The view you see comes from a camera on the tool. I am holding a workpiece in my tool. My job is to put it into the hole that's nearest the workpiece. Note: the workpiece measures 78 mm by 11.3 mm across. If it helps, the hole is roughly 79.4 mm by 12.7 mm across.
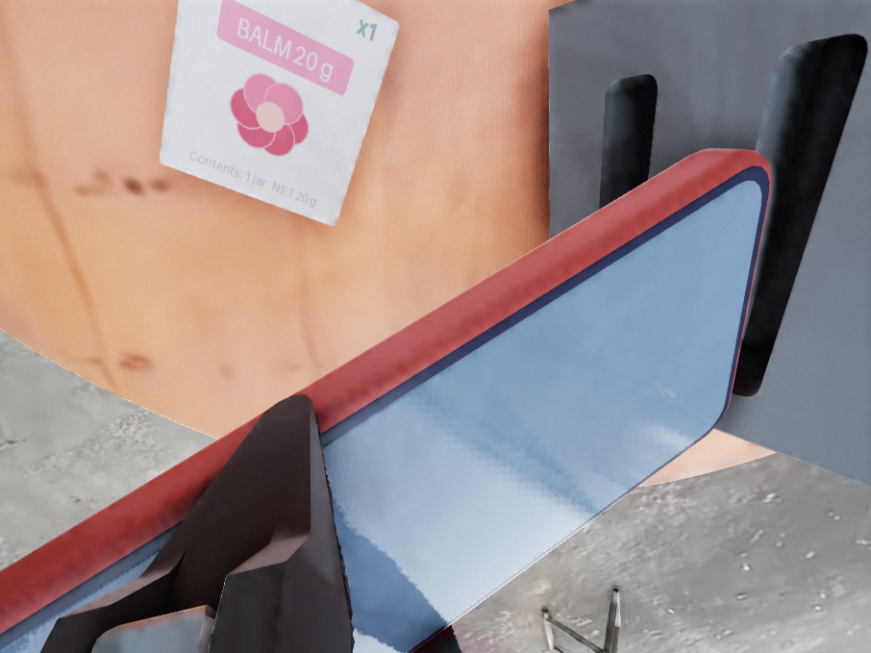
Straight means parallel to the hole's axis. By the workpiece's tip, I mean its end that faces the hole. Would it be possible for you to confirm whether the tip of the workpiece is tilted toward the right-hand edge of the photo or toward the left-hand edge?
It is tilted toward the right-hand edge.
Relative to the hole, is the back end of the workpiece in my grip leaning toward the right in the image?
No
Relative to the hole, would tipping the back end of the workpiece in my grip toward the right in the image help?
Yes
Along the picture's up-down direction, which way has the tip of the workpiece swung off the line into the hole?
Upward
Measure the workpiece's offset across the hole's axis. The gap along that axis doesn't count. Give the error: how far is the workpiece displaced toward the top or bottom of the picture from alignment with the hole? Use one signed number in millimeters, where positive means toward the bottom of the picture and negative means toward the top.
+10 mm
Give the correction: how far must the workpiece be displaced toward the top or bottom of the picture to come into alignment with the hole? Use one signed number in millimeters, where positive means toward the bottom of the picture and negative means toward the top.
-10 mm
